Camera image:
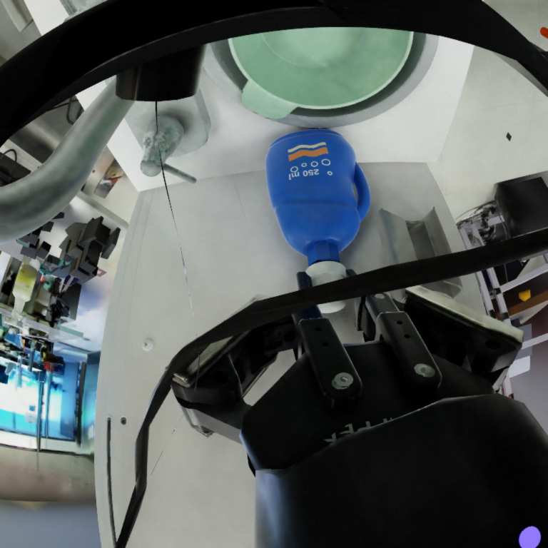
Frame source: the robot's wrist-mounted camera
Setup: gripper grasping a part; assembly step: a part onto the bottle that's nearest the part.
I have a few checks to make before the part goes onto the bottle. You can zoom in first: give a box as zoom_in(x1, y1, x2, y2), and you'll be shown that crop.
zoom_in(290, 240, 390, 340)
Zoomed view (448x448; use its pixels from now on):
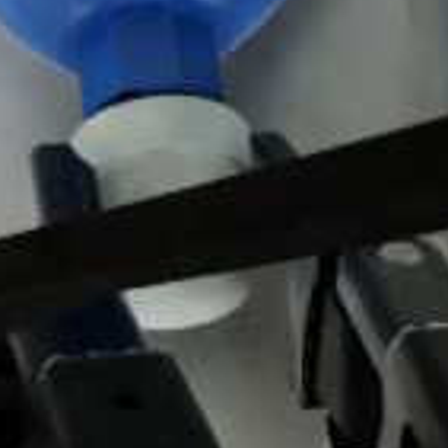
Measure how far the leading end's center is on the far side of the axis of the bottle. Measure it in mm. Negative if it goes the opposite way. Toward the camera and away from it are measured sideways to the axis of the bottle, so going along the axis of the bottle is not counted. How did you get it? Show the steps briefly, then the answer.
Leading end at x=158, y=143, bottle at x=154, y=120
Gap along the axis ≈ 1.5 mm
Pushed straight on, it lands at x=157, y=133
Its miss has a component of 13.6 px away from the camera
Scale that way ≈ 3.43 px/mm
Offset = 13.6 / 3.43 = 4.0 mm
Final answer: 4.0
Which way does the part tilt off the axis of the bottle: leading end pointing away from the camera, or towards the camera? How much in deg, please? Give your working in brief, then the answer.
If it were straight, the part would be seen about 63° from end-on
It's seen about 60° from end-on
Its tail end leans 63 - 60 = 3° towards the camera, so its leading end points away from the camera
Final answer: away, 3°
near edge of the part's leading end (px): x=152, y=93
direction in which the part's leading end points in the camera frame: [-0.03, -0.86, 0.51]
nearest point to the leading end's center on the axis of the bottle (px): x=155, y=130
